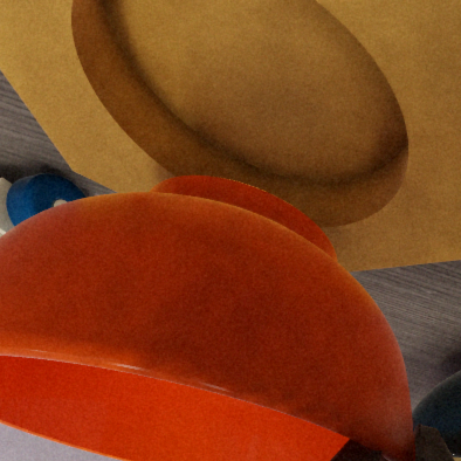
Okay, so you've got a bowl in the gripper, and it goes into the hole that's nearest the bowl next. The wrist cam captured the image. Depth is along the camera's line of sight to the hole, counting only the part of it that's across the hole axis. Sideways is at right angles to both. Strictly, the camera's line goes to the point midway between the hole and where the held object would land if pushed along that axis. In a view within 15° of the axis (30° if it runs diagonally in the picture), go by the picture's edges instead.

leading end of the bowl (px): (246, 240)
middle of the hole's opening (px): (251, 122)
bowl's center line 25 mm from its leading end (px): (225, 321)
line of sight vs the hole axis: 51 deg
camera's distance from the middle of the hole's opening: 17.2 cm
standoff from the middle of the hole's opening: 21.2 mm
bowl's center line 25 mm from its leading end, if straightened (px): (221, 320)
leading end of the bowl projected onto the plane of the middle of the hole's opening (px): (265, 177)
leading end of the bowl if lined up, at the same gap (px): (228, 191)
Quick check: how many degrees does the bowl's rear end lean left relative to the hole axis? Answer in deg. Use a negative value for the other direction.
-2
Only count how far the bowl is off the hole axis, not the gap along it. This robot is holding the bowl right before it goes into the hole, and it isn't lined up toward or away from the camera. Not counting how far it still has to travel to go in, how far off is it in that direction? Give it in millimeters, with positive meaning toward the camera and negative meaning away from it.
-18.1 mm
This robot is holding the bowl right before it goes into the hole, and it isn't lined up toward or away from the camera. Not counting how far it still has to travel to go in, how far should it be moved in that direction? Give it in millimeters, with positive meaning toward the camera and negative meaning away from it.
+18.1 mm
